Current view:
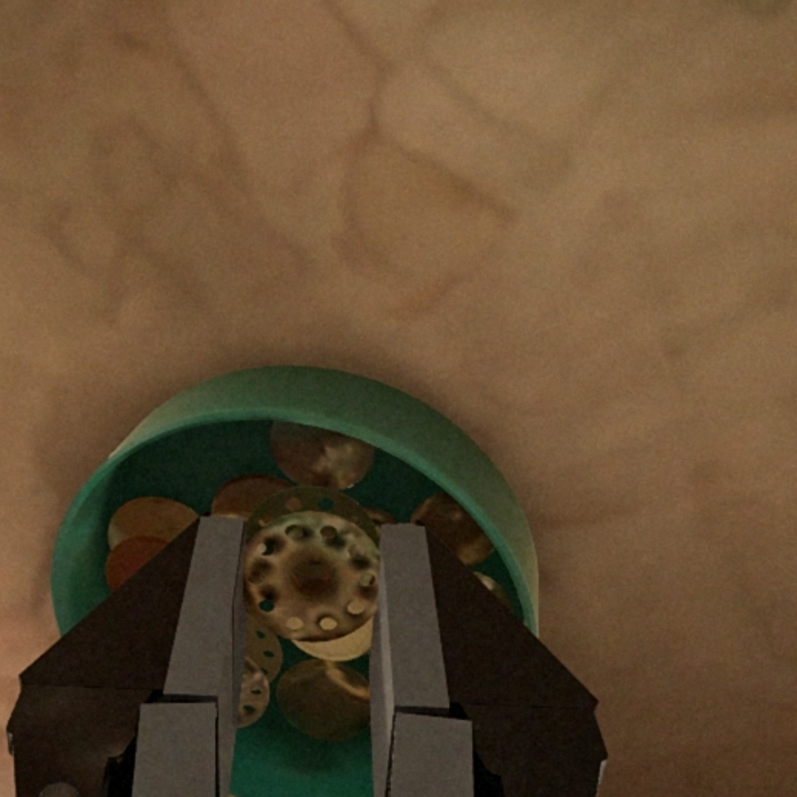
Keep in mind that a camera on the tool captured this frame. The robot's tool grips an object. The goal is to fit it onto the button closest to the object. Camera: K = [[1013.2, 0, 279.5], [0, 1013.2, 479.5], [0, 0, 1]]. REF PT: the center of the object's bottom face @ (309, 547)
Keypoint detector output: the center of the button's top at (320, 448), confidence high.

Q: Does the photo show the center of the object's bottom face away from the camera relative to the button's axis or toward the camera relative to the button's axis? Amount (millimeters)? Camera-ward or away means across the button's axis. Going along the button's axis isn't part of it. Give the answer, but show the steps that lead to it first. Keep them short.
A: Leading end at (309, 547), button at (320, 448)
Gap along the axis ≈ 23.4 mm
Pushed straight on, it lands at (339, 470)
Its miss has a component of 13.4 px away from the camera
Scale that way ≈ 5.1 px/mm
Offset = 13.4 / 5.1 = 2.6 mm
Answer: 2.6 mm away
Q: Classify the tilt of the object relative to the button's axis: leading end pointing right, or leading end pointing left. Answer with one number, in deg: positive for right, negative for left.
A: -8
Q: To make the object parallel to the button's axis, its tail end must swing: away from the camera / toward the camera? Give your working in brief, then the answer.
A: If it were straight, the object would be seen about 36° from end-on
It's seen about 25° from end-on
Its tail end leans 36 - 25 = 11° toward the camera, so its leading end points away from the camera
Answer: away
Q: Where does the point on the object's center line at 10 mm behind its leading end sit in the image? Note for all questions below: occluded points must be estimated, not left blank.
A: (308, 578)
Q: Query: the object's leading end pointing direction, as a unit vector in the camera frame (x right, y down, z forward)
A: [0.04, -0.37, 0.93]
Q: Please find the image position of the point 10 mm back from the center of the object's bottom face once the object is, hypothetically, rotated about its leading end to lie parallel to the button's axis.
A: (295, 586)
